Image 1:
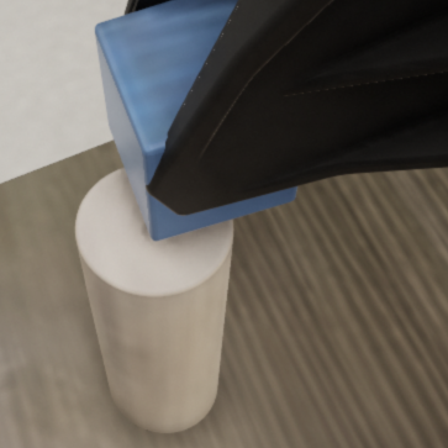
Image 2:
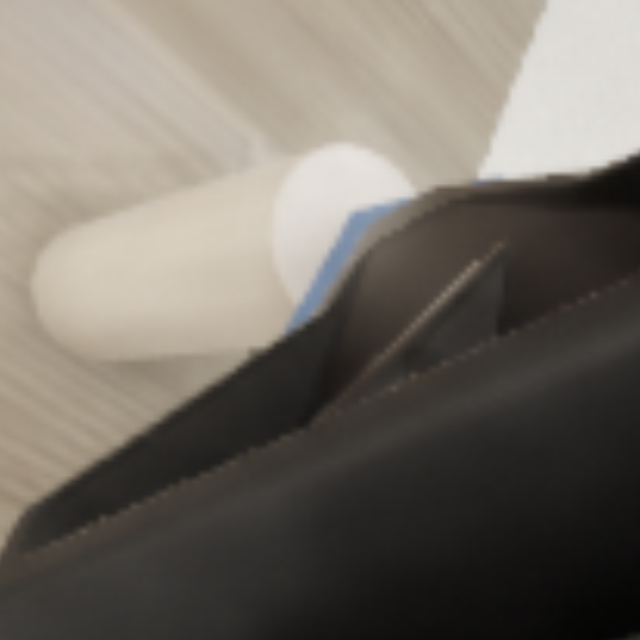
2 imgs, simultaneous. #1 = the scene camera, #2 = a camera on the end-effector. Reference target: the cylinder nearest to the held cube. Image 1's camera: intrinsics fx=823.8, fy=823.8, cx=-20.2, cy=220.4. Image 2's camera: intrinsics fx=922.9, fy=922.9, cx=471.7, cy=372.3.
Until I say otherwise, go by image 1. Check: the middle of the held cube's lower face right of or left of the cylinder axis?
Right

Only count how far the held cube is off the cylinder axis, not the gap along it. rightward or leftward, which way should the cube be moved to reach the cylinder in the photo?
leftward

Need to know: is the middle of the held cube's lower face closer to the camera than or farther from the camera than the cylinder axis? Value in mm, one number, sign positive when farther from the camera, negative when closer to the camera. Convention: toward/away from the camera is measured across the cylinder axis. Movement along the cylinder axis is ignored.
12.6

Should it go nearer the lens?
Yes

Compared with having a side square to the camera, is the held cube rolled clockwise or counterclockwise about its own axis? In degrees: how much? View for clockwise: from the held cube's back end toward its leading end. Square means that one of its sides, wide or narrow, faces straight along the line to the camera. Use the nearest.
Counterclockwise, 19°
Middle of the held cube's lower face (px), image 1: x=196, y=160
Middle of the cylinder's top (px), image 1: x=152, y=224
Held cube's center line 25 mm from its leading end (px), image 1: x=196, y=76
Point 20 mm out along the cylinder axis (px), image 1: x=148, y=166
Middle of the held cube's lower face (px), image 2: x=379, y=343
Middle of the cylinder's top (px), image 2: x=360, y=242
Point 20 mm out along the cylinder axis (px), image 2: x=454, y=223
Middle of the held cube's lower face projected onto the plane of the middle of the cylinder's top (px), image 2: x=368, y=344
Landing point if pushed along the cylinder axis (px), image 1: x=196, y=167
